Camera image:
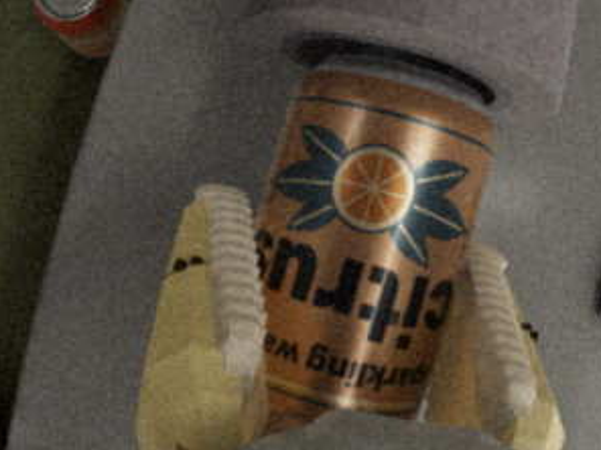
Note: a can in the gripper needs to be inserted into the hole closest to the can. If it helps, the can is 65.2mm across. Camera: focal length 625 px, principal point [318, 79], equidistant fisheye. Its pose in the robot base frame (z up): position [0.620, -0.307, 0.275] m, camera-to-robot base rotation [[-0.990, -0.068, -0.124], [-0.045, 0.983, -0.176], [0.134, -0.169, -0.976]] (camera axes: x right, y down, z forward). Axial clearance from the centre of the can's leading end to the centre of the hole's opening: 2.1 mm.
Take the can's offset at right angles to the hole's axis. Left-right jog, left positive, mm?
3.2 mm
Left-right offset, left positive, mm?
-3.2 mm
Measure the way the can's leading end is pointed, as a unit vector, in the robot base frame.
[-0.23, -0.97, 0.01]
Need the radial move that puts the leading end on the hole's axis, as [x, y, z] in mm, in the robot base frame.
[2.2, -0.5, -4.4]
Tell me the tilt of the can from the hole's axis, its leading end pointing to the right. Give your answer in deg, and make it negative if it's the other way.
0
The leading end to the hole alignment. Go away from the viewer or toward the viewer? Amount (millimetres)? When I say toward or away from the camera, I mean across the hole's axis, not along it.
Can't tell exactly from this view: somewhere between 2.0 mm toward and 10.0 mm away. A closer look or another angle would help.
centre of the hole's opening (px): [395, 77]
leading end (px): [403, 83]
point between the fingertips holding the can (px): [351, 226]
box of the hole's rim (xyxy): [297, 39, 495, 108]
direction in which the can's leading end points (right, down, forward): [0.27, -0.94, 0.19]
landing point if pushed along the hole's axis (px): [405, 76]
